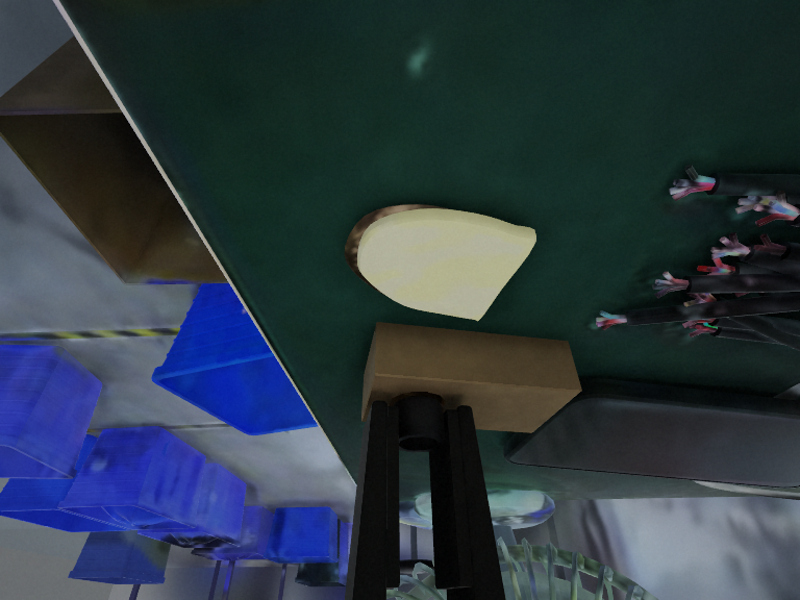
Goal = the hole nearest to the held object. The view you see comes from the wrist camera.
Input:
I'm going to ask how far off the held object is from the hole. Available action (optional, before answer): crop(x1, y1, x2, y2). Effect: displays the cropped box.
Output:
crop(340, 350, 460, 470)
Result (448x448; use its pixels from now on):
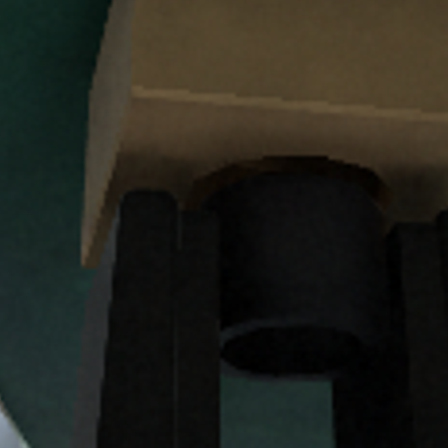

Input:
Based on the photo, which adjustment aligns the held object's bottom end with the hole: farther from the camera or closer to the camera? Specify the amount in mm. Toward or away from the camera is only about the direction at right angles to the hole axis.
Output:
Farther, 4 mm

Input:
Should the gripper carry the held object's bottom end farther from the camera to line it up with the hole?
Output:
Yes

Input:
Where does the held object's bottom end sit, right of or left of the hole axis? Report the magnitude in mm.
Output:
0 mm

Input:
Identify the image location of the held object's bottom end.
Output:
x=286, y=213

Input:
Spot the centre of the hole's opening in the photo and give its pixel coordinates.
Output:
x=289, y=200

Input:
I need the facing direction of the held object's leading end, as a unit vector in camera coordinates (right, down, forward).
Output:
[-0.02, -0.79, 0.61]

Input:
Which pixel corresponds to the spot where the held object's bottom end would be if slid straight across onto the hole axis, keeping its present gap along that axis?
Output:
x=290, y=233

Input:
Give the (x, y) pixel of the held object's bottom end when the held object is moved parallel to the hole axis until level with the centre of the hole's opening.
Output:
x=286, y=180
